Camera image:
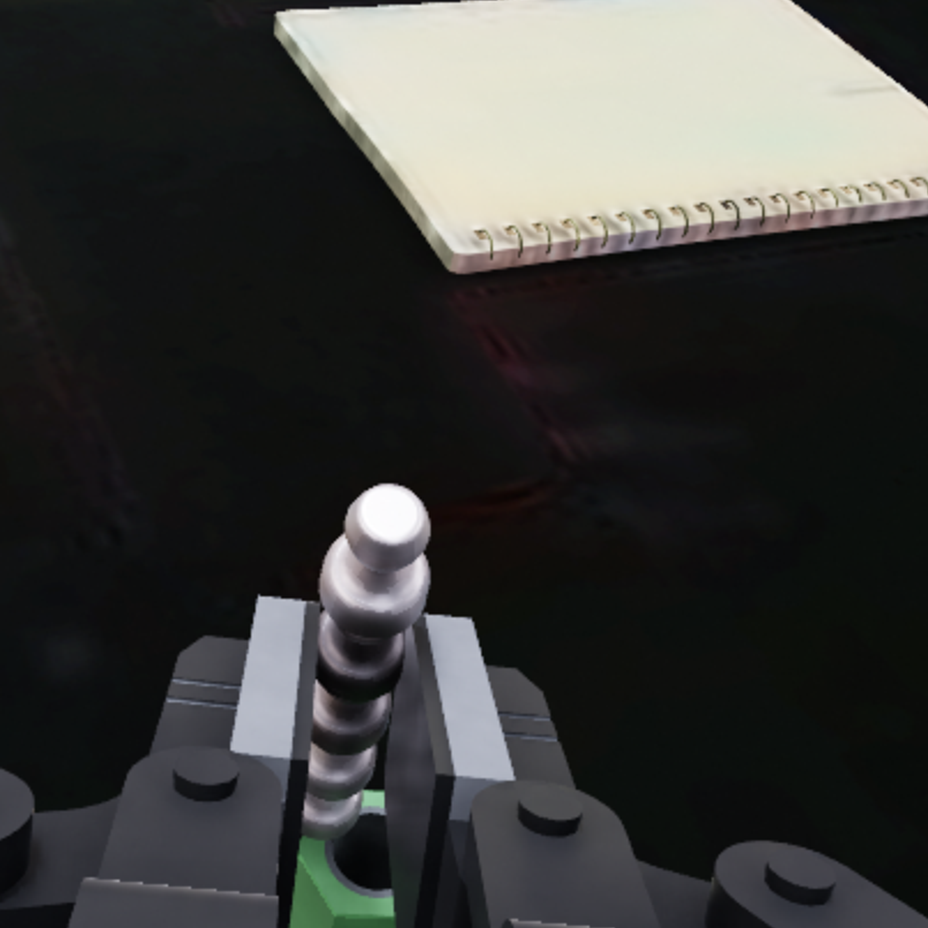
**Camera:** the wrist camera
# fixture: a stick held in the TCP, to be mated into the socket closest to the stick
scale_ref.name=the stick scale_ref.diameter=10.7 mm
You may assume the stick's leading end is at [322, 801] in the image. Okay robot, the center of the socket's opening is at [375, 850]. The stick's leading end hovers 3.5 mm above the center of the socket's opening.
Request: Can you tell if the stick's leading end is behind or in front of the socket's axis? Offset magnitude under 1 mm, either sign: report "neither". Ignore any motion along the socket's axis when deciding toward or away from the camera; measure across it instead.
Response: Behind
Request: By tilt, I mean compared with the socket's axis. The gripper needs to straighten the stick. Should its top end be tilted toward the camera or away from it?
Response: away
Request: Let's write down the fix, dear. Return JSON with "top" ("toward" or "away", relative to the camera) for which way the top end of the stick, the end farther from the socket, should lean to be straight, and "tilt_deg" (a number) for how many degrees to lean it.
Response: {"top": "away", "tilt_deg": 15.2}
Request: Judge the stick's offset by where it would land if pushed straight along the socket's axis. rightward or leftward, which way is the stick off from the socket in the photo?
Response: leftward
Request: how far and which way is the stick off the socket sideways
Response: 8.4 mm left
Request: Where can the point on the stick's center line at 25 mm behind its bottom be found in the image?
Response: [338, 733]
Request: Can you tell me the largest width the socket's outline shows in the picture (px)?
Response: 87 px
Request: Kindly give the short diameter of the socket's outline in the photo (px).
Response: 76 px
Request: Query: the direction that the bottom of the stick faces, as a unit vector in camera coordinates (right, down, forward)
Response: [-0.11, 0.58, 0.81]
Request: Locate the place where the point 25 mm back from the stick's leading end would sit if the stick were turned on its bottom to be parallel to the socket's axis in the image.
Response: [343, 686]
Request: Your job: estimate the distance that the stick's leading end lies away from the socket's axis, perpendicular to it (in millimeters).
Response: 9.0 mm
